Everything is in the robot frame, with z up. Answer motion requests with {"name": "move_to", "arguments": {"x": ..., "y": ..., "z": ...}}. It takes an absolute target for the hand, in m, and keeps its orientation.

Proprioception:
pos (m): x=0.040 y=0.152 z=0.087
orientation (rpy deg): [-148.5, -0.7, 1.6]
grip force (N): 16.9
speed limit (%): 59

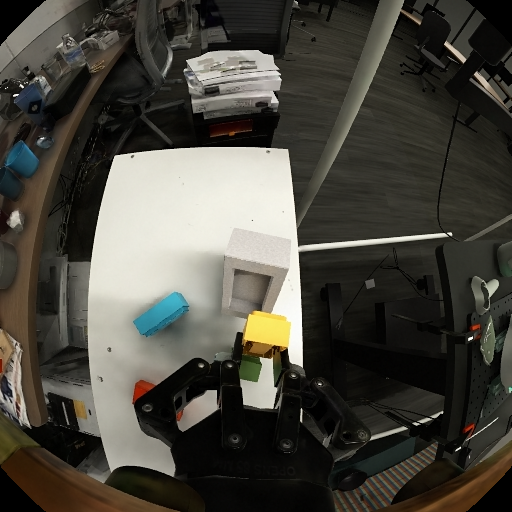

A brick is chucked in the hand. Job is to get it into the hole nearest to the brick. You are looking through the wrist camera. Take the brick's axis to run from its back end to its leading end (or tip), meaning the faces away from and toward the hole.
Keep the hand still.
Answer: {"name": "move_to", "arguments": {"x": 0.040, "y": 0.152, "z": 0.087}}
